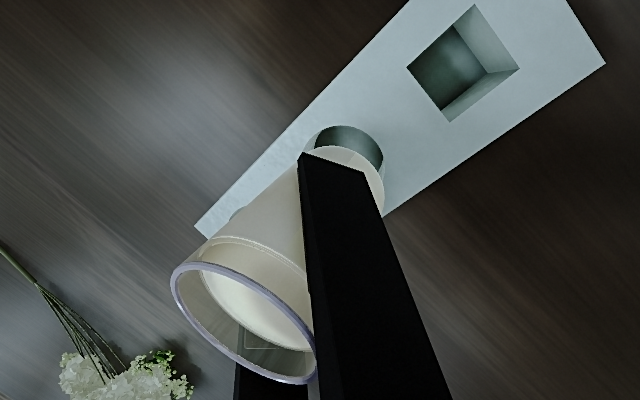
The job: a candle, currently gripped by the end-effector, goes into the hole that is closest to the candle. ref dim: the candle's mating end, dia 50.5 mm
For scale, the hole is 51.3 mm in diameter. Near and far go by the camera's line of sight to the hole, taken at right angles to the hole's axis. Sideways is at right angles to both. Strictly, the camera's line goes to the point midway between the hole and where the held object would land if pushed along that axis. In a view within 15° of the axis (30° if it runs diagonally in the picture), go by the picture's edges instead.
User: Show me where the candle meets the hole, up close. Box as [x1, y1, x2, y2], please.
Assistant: [130, 60, 470, 400]
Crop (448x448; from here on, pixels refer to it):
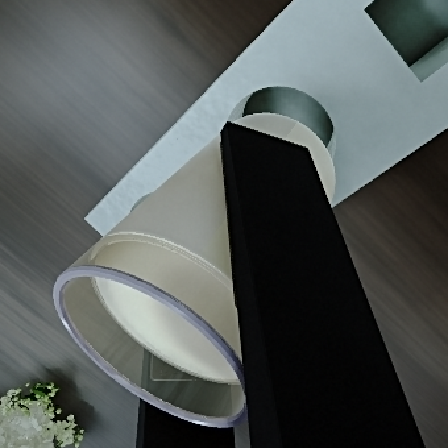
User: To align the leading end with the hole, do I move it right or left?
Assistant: Left
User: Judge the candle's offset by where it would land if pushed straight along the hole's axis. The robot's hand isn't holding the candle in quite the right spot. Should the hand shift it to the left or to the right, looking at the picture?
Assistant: It should shift it to the left.
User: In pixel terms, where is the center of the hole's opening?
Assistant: [277, 144]
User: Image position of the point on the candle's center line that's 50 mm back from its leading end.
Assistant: [216, 253]
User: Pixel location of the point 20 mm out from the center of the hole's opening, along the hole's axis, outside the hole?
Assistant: [271, 157]
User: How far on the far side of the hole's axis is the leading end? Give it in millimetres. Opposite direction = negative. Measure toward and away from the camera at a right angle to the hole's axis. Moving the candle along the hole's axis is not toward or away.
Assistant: 3.7
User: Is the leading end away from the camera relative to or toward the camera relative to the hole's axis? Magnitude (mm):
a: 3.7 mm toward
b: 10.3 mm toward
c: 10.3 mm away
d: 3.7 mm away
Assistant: d
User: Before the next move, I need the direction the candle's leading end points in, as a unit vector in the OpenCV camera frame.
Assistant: [0.39, -0.52, 0.76]
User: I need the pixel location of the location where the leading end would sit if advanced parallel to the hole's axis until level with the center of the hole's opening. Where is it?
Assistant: [280, 153]
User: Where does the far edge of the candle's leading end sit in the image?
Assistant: [257, 212]
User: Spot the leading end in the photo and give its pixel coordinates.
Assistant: [273, 170]
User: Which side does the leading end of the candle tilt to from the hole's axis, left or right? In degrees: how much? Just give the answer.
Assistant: Right, 7°
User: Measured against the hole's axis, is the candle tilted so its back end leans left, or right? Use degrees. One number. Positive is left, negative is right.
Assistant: 7
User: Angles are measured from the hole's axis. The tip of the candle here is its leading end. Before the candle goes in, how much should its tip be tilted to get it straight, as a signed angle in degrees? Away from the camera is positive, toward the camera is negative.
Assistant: +14°
